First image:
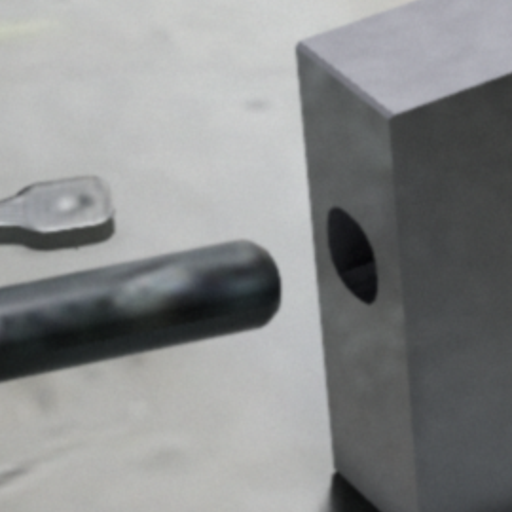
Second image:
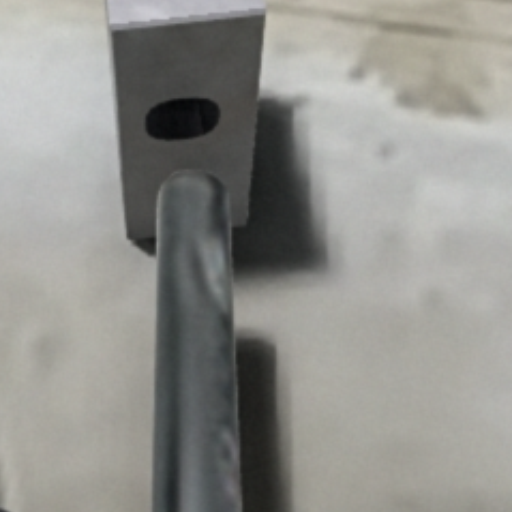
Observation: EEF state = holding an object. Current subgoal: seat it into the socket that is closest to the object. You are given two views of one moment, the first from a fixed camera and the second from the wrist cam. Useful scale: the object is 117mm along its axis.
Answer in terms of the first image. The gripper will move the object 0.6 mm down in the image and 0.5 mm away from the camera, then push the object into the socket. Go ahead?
Not yet. Swing the object's rear end 9 degrees down in the image and 4 degrees towards the camera, pivoting on its leading end. Then make that move, and guide it straight in.
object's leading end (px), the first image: (271,279)
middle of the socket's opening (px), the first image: (352,255)
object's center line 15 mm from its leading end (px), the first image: (133,307)
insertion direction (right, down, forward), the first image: [0.86, -0.33, 0.40]
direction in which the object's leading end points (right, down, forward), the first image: [0.92, -0.19, 0.34]
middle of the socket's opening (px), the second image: (182,119)
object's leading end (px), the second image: (193,182)
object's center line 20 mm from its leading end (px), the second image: (194,344)
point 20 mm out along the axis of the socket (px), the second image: (205,268)
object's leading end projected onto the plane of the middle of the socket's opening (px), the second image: (182,116)
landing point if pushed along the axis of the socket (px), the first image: (351,249)
